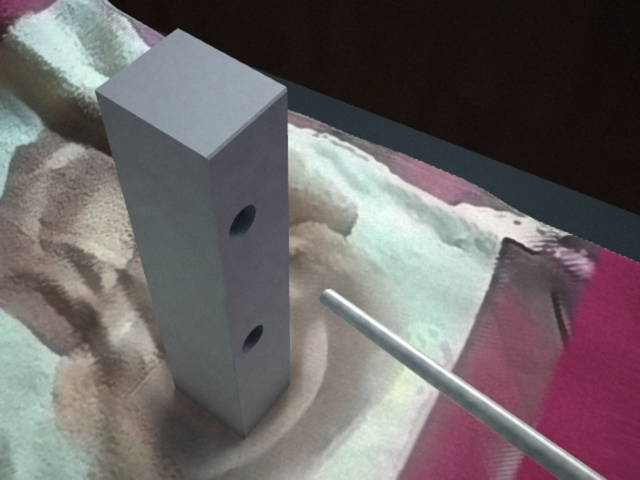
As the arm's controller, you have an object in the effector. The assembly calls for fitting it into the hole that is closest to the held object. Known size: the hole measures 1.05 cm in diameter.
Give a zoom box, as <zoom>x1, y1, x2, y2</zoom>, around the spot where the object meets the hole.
<zoom>200, 130, 420, 350</zoom>
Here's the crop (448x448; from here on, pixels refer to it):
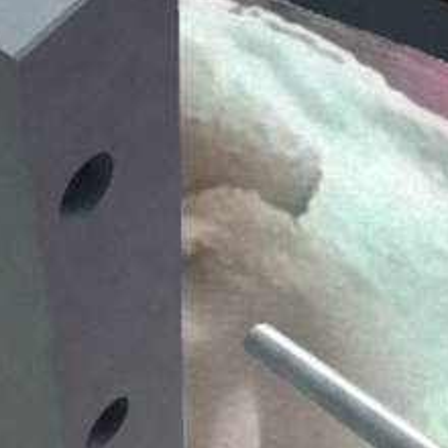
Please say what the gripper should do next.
Tilt the object's rear end 3 degrees toward the top of the picture and 4 degrees to the near side, pivoting on its leading end. Shift the object 4.4 mm toward the top of the picture and 8.1 mm to the near side. Then slide it straight in.
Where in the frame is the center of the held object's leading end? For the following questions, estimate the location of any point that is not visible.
[251, 334]
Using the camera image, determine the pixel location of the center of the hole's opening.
[86, 189]
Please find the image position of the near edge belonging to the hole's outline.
[71, 178]
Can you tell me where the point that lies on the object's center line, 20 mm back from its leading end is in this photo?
[380, 427]
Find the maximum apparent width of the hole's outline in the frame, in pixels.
84 px
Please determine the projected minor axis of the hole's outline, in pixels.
36 px
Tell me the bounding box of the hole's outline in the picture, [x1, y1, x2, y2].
[59, 152, 113, 225]
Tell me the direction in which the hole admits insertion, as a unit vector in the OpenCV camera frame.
[-0.80, -0.49, 0.34]
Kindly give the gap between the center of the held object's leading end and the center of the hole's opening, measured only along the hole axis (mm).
26.2 mm
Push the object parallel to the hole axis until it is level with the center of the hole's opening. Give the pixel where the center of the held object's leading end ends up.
[90, 232]
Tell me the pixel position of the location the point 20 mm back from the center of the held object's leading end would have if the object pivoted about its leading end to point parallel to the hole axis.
[383, 419]
